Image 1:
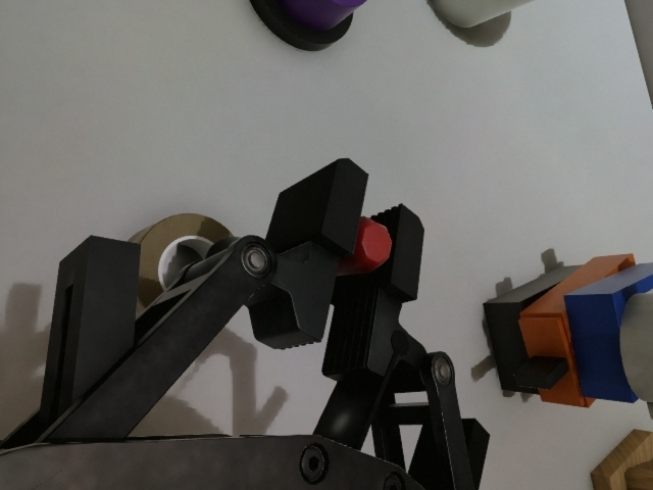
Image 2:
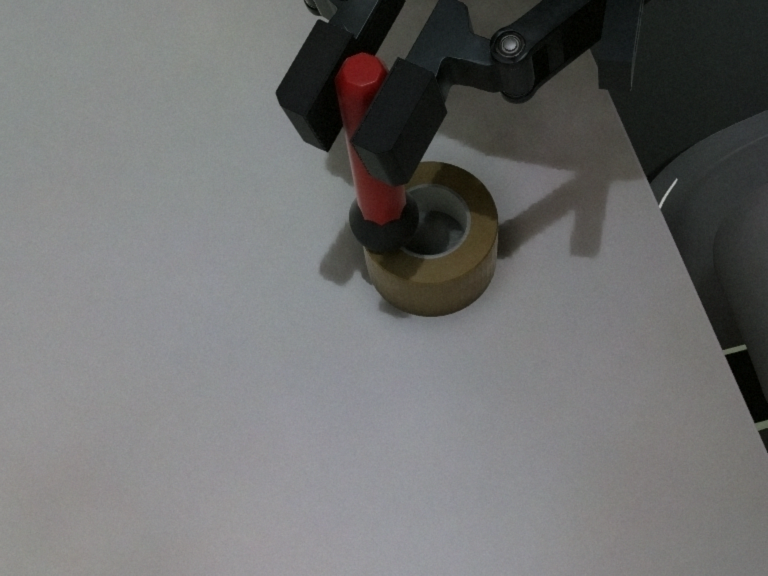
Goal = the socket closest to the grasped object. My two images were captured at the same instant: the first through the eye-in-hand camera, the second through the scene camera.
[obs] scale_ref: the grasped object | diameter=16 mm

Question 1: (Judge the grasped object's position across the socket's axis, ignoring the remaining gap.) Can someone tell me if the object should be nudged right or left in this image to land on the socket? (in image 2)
It should be nudged right.

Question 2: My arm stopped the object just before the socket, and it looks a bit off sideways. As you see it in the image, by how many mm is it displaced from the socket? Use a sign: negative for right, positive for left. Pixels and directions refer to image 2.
+10.1 mm
